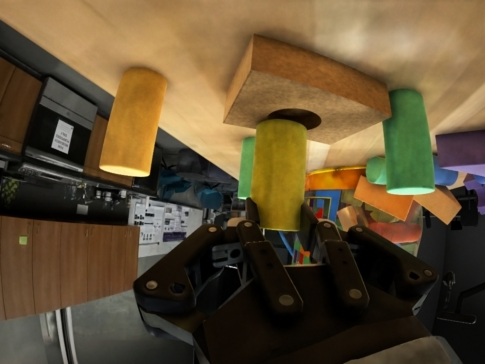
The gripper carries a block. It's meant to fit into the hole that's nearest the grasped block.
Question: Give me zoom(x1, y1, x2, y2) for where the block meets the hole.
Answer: zoom(170, 70, 340, 240)
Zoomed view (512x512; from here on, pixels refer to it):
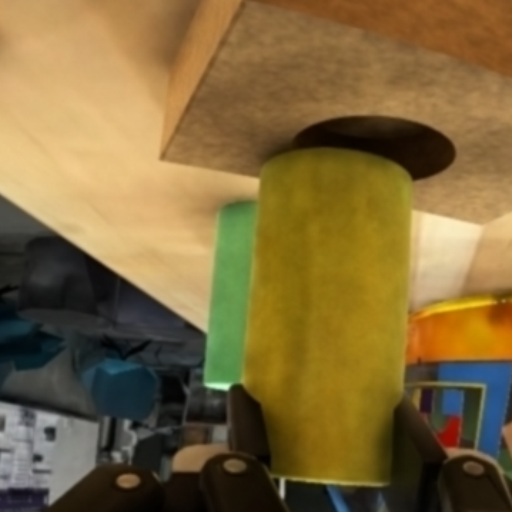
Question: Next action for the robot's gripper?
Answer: Move the block 8.8 mm right and 9.8 mm towards the camera. Then push it straight in.
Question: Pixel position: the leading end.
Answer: [336, 176]
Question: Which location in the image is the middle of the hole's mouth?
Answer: [373, 153]
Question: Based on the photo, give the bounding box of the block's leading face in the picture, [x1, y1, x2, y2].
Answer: [260, 146, 412, 201]
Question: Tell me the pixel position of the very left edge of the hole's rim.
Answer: [290, 150]
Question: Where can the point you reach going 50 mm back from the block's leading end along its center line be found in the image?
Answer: [322, 376]
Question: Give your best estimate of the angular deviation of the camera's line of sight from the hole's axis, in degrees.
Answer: 66 deg
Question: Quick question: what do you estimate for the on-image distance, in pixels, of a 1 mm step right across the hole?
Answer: 4.2
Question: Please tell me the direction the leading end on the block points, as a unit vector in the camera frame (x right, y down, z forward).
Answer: [0.10, -0.99, 0.13]
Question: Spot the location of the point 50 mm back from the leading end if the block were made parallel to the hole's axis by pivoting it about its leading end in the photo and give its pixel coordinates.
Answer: [326, 376]
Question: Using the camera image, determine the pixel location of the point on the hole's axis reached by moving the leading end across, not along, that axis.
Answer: [373, 162]
